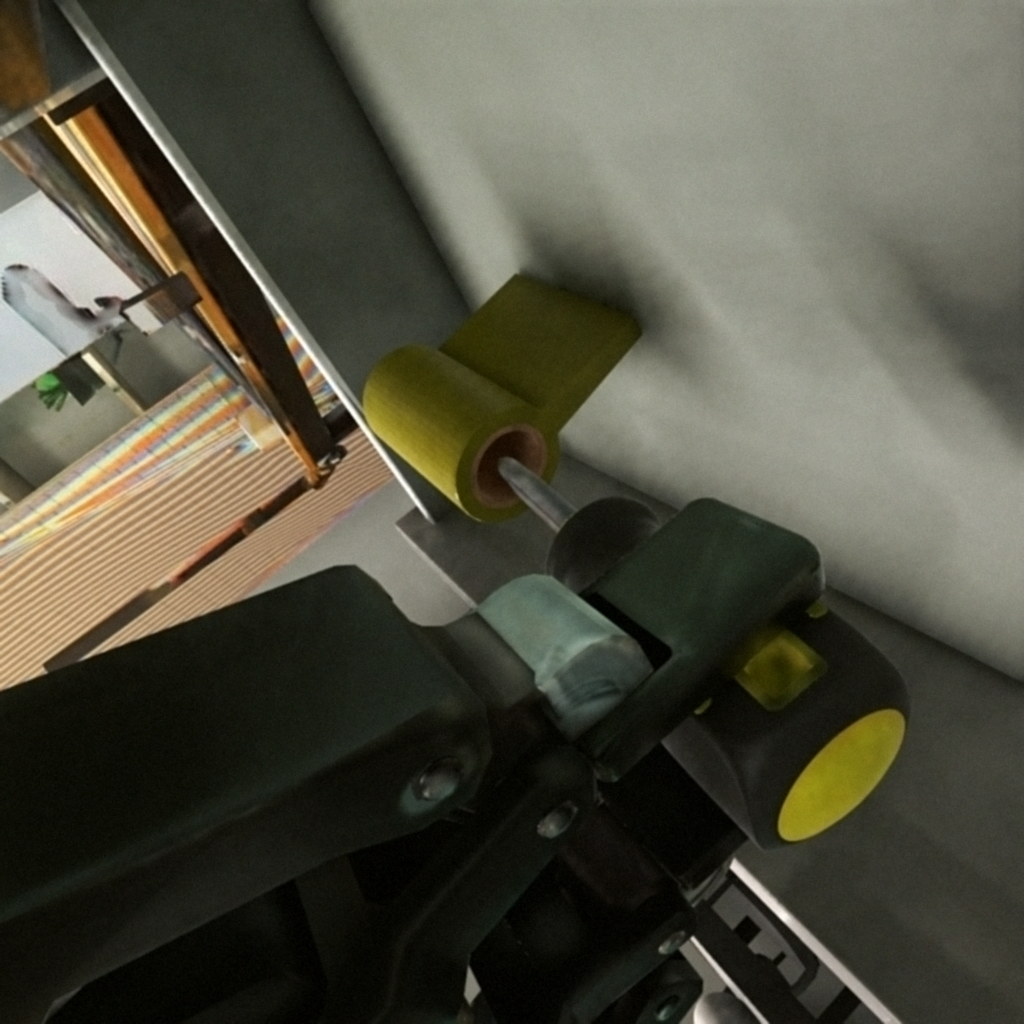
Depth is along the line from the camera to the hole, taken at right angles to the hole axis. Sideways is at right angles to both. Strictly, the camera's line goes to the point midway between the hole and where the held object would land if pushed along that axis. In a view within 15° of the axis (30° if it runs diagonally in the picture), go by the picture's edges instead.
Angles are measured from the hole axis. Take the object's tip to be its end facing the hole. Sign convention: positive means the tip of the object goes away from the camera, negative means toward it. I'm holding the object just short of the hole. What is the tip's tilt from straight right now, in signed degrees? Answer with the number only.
5
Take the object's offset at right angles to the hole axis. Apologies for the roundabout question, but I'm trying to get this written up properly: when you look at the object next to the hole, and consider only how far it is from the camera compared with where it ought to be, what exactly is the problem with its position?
It's too close to the camera
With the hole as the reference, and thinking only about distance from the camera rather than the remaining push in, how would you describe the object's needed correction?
Further from the camera
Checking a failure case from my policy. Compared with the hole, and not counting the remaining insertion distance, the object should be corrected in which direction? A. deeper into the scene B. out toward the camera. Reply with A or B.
A
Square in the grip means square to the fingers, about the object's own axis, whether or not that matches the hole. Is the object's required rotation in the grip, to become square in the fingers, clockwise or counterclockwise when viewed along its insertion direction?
Clockwise
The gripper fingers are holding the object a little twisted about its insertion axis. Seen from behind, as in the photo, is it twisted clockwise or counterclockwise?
Counterclockwise
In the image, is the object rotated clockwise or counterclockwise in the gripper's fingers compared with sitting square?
counterclockwise
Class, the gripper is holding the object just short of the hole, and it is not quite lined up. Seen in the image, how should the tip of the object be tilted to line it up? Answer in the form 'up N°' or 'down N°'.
down 4°
